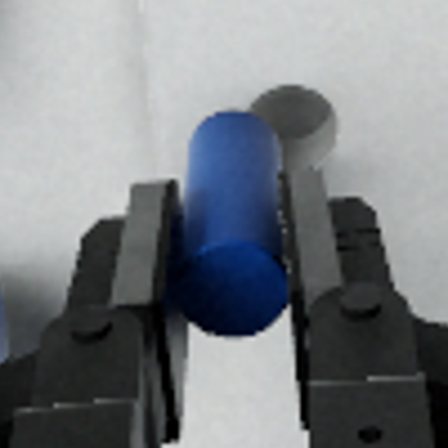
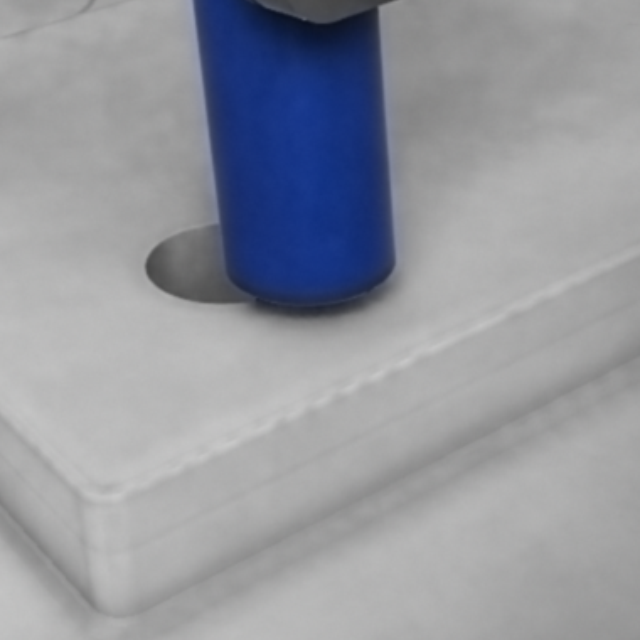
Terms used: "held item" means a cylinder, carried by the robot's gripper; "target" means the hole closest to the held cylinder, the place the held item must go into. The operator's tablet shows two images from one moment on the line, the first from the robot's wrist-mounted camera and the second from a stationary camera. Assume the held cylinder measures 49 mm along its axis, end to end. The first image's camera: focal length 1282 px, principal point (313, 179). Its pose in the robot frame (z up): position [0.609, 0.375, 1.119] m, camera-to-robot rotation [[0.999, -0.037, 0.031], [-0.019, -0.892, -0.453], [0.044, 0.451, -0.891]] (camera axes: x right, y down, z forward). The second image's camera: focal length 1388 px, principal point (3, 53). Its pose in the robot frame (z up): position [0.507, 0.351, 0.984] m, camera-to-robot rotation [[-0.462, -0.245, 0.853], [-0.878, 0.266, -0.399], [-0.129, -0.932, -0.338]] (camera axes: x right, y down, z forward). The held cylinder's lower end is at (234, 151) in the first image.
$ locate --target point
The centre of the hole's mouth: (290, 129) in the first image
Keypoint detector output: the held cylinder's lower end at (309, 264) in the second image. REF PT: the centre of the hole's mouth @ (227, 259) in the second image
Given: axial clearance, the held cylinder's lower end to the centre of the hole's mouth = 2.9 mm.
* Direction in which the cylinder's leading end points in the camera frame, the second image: [0.16, 0.93, 0.34]
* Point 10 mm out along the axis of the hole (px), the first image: (292, 154)
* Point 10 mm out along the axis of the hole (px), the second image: (220, 172)
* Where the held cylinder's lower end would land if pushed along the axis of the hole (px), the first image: (234, 144)
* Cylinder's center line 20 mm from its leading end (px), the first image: (233, 201)
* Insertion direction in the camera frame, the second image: [0.13, 0.93, 0.34]
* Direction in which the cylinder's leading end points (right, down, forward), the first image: [-0.05, -0.43, 0.90]
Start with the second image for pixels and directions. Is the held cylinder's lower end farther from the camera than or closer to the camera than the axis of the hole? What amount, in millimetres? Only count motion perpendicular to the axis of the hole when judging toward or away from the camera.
6.8 mm closer
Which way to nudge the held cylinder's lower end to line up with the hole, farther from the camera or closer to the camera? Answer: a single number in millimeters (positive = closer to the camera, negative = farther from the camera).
-6.8
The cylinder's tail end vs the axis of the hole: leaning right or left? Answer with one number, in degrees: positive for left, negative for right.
2
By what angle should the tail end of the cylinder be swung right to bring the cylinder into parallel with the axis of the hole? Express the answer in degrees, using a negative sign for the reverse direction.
2
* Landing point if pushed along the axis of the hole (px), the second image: (311, 290)
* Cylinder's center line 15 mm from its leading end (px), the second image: (296, 123)
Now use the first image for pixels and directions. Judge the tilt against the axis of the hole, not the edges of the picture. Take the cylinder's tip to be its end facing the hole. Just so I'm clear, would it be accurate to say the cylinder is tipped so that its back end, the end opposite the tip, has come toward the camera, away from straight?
Yes
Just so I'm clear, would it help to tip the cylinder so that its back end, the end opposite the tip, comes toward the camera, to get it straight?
No
